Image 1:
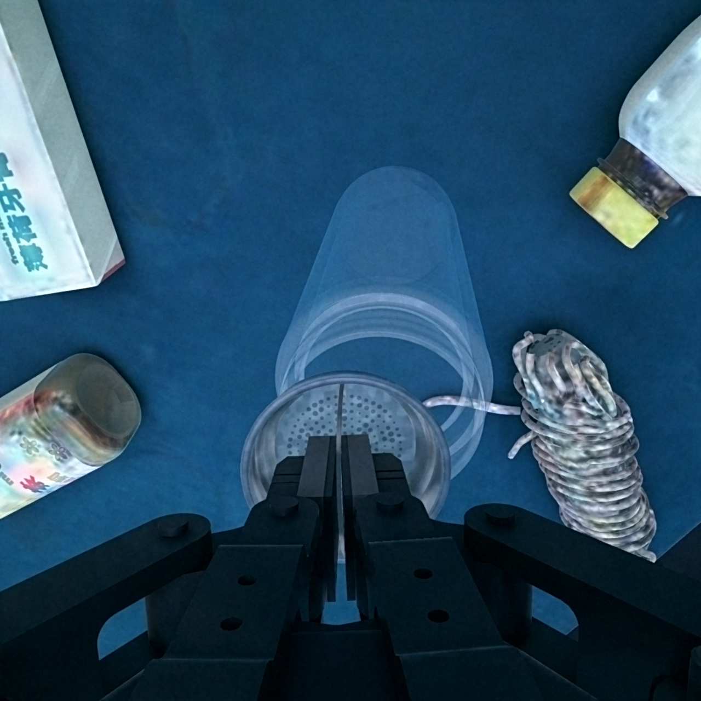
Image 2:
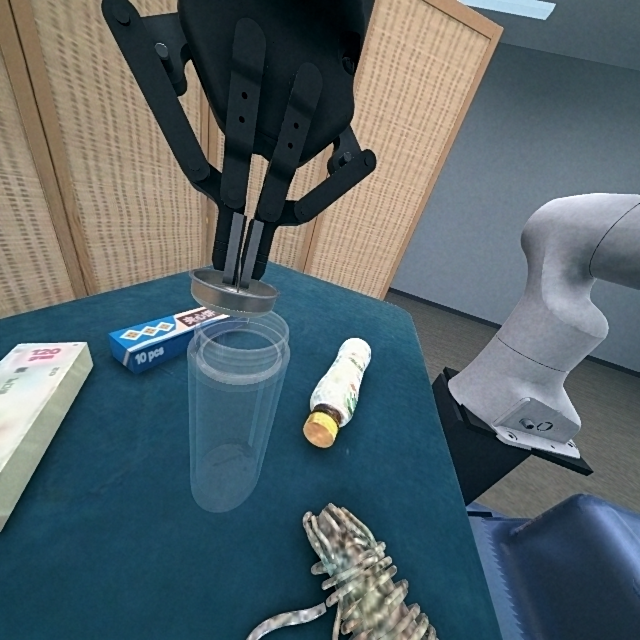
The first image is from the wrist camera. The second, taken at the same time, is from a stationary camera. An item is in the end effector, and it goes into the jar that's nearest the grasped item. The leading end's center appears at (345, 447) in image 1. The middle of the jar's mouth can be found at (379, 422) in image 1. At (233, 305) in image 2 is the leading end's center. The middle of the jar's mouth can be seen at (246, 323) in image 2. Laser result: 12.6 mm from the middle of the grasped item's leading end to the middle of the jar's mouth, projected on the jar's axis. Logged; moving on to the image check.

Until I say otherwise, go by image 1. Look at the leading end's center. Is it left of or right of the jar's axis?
Left
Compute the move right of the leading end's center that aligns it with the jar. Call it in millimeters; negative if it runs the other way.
8.6
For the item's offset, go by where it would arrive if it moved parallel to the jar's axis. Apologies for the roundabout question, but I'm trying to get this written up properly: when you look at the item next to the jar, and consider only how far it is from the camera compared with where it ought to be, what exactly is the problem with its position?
It's too far from the camera
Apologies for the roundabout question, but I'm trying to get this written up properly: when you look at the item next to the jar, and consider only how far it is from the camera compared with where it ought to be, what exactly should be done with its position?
Move it closer to the camera
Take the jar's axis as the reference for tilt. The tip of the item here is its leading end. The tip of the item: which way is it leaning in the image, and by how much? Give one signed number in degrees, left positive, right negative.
5°
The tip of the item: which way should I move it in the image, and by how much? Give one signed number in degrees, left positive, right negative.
-5°
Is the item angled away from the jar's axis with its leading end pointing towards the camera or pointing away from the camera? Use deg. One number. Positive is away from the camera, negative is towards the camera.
10
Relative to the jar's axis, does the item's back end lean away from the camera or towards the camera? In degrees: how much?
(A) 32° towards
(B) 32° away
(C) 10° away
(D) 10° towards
D
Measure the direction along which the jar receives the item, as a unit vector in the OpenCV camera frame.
[0.08, -0.46, 0.89]
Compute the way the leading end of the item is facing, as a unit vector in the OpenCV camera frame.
[-0.02, -0.31, 0.95]
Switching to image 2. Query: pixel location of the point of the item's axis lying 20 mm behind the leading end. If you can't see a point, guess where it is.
(240, 274)
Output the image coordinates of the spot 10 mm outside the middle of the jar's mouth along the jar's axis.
(247, 310)
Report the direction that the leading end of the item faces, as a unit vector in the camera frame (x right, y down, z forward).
[-0.31, 0.91, 0.28]
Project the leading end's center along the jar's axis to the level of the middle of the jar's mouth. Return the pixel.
(231, 322)
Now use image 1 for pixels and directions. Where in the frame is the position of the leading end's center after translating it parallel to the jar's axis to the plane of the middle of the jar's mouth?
(349, 421)
